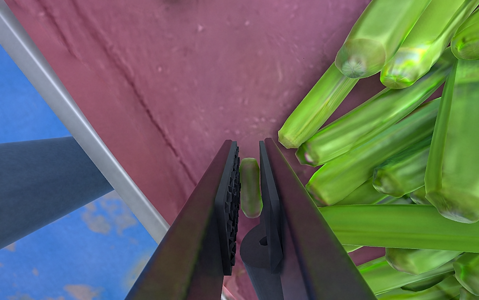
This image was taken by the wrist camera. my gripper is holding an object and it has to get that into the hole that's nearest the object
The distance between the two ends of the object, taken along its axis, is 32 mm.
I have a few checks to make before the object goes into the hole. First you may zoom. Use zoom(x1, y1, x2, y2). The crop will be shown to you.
zoom(160, 130, 310, 280)
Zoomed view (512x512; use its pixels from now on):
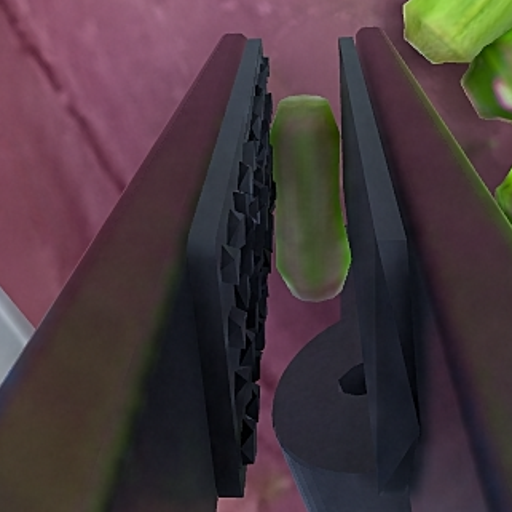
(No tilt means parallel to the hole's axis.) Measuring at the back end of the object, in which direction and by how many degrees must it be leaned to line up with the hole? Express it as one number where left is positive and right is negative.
+12.3°
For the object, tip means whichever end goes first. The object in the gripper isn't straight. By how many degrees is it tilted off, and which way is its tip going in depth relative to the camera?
11.1°, tip away from the camera
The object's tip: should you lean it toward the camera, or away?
toward
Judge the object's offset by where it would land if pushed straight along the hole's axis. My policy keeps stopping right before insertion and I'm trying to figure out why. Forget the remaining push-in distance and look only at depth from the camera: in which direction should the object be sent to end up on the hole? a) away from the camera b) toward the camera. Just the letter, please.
b
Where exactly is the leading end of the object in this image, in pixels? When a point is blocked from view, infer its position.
(317, 289)
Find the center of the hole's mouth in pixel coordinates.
(381, 372)
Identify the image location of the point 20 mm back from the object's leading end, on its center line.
(303, 175)
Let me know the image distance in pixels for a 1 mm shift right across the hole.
6.6
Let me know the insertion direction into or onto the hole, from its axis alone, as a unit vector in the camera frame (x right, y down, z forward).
[0.36, 0.92, 0.14]
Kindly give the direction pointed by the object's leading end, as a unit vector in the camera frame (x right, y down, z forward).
[0.13, 0.94, 0.31]
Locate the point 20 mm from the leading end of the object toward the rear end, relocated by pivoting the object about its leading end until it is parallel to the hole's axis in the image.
(271, 174)
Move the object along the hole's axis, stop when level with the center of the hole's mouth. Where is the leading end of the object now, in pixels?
(346, 363)
